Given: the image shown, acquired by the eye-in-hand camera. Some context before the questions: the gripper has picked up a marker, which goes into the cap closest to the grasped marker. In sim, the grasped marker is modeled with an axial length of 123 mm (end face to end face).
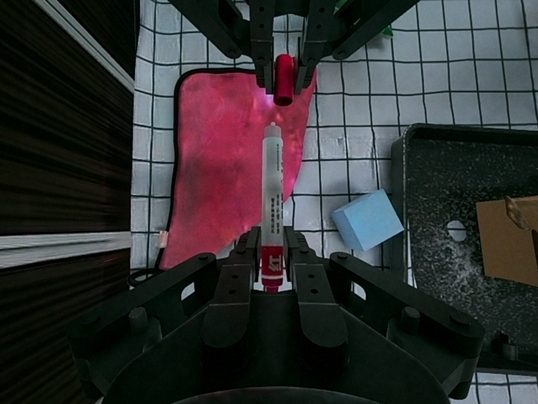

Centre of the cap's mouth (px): [283, 101]
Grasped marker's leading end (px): [272, 122]
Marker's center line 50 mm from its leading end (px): [272, 185]
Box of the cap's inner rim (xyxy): [274, 96, 291, 106]
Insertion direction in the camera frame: [0.02, -1.00, 0.09]
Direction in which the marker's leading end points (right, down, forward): [0.01, -0.98, 0.17]
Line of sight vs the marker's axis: 60°
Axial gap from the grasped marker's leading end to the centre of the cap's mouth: 21.3 mm
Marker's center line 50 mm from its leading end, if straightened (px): [271, 186]
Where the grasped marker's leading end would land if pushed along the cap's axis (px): [273, 95]
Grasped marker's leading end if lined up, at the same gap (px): [282, 127]

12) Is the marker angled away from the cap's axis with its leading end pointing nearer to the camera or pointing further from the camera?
Further

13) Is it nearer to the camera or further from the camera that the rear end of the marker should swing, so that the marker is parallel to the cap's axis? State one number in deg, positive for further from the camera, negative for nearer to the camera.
5

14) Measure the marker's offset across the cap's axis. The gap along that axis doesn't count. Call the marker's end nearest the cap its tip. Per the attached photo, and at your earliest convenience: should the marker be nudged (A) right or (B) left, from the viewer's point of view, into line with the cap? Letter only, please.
A

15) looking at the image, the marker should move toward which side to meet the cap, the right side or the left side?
the right side

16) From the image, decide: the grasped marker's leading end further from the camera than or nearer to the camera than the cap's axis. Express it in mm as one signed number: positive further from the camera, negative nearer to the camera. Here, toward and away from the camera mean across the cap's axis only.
-8.6
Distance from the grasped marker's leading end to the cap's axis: 11.7 mm
